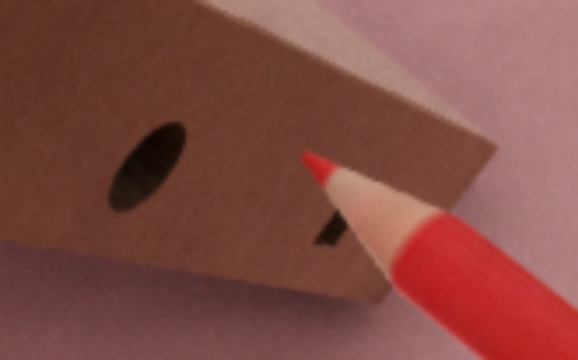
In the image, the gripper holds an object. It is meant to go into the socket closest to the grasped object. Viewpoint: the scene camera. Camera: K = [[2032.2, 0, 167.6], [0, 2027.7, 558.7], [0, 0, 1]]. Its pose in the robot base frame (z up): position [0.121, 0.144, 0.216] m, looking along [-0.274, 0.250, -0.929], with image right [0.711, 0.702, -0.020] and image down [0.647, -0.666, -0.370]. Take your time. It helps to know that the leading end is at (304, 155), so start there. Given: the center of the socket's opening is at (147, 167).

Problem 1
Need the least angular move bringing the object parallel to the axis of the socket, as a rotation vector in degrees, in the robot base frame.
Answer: [0, 5, 2]
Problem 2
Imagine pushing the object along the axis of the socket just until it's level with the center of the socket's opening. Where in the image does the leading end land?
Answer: (218, 85)
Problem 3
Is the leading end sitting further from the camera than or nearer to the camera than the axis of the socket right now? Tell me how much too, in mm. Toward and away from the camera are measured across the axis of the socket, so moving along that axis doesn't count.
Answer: further, 1 mm
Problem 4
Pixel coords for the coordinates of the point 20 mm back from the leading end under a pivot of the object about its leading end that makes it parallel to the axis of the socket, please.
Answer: (489, 305)
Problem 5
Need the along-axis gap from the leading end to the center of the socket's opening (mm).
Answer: 10 mm
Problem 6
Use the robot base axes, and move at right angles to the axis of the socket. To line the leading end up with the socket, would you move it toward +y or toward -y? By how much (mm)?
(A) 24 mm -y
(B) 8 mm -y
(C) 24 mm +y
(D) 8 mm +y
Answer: B
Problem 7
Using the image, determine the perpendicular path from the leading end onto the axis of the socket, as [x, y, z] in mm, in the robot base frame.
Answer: [0.0, -8.5, -2.9]
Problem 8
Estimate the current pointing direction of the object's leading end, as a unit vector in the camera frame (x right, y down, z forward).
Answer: [-0.68, -0.64, 0.36]
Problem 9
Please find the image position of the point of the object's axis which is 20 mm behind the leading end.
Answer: (485, 300)
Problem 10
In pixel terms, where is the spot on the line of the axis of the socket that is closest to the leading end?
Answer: (231, 238)
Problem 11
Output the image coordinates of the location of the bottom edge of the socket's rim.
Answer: (112, 211)
